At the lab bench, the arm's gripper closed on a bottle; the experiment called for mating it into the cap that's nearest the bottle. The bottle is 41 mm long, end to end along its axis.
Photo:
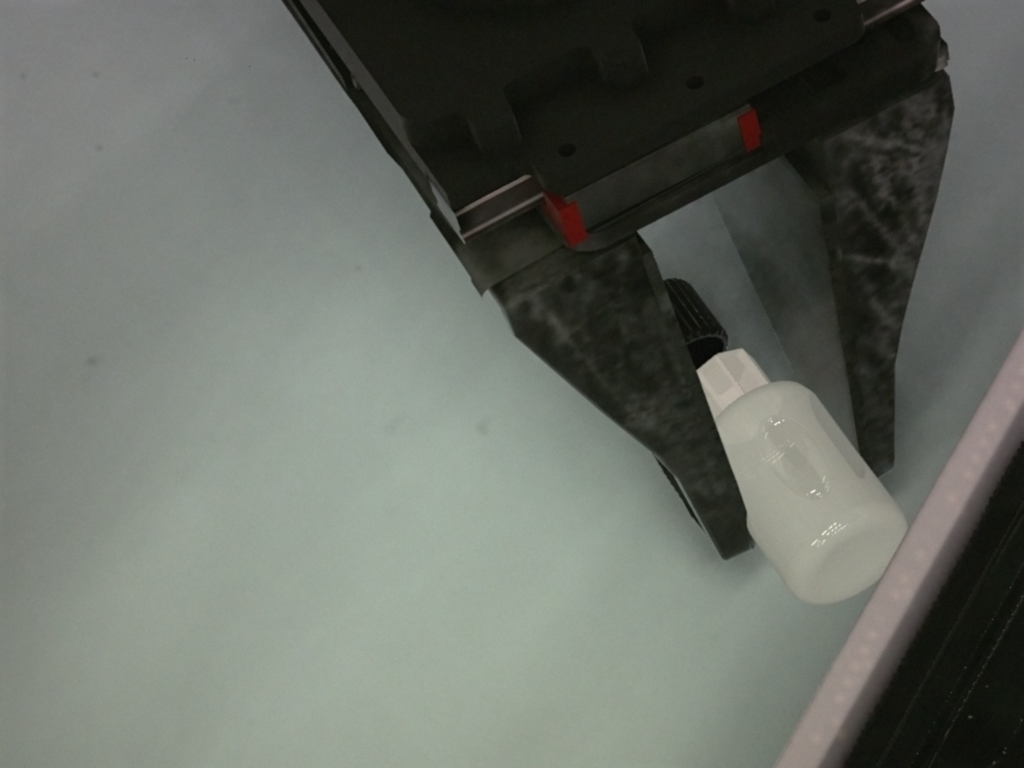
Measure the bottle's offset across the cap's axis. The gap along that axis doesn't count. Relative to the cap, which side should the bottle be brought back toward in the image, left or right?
Left
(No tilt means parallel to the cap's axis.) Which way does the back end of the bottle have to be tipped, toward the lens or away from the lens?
Away from the lens
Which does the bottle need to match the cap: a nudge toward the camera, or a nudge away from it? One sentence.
It needs a nudge away from the camera.
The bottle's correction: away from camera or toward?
Away from the camera.
